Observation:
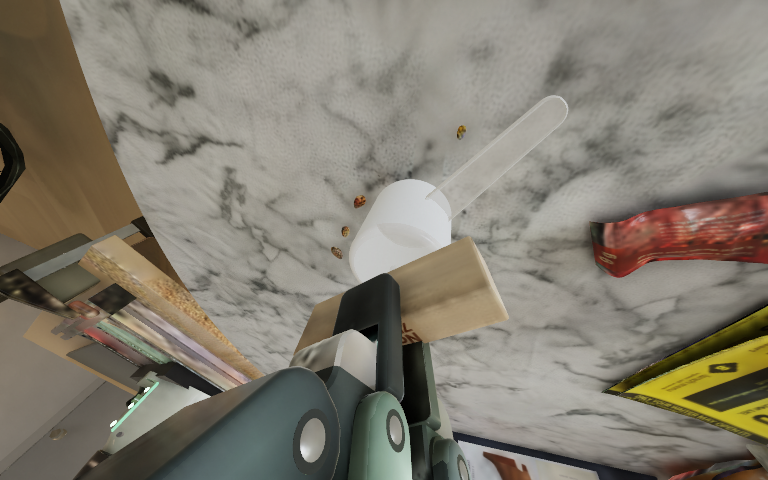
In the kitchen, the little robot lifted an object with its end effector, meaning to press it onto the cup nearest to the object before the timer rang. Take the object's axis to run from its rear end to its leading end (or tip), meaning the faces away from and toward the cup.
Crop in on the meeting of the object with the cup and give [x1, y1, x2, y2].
[230, 120, 470, 360]
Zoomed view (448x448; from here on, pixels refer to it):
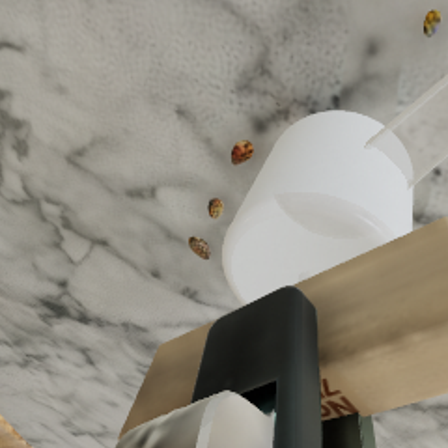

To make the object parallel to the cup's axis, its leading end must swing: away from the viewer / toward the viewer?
Toward

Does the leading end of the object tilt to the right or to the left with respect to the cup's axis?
Left

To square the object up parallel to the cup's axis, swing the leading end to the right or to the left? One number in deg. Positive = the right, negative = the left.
7

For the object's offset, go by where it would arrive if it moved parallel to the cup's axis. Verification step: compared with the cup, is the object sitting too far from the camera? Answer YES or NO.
YES

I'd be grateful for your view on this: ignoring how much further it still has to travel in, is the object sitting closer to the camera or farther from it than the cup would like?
farther
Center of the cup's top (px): (309, 282)
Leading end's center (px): (298, 310)
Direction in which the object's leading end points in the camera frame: [0.10, -0.55, 0.83]
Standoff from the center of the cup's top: 6.1 mm
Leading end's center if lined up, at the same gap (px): (303, 301)
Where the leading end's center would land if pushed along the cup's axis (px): (304, 290)
